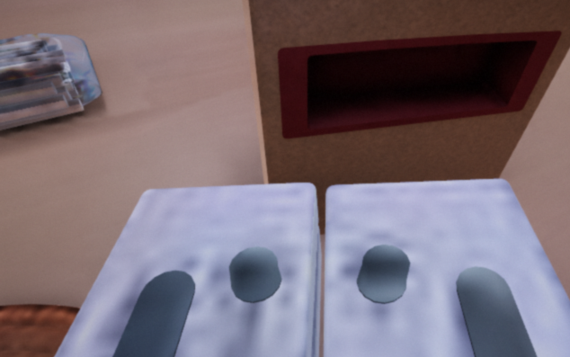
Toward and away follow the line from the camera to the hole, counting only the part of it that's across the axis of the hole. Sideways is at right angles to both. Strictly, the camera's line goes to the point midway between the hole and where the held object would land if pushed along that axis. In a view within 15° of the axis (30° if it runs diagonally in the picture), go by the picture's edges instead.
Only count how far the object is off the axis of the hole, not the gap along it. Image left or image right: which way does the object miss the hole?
Image left
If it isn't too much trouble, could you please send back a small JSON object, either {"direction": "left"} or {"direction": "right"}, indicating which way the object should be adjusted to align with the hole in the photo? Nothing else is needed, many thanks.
{"direction": "right"}
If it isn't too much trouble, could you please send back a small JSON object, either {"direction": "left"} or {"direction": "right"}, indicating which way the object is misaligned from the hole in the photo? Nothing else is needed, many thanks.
{"direction": "left"}
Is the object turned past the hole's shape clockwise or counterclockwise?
counterclockwise
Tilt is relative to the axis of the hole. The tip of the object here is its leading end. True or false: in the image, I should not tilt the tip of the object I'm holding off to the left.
False
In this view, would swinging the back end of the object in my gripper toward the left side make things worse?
Yes
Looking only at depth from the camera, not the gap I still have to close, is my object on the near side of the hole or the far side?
It's on the near side.
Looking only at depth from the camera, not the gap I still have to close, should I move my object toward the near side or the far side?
Toward the far side.
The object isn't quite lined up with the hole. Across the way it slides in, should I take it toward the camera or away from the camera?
away
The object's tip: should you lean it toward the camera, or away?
toward
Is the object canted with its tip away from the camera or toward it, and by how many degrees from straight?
Tip away from the camera, 12°
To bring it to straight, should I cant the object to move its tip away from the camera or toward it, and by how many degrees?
Tip toward the camera, 12°
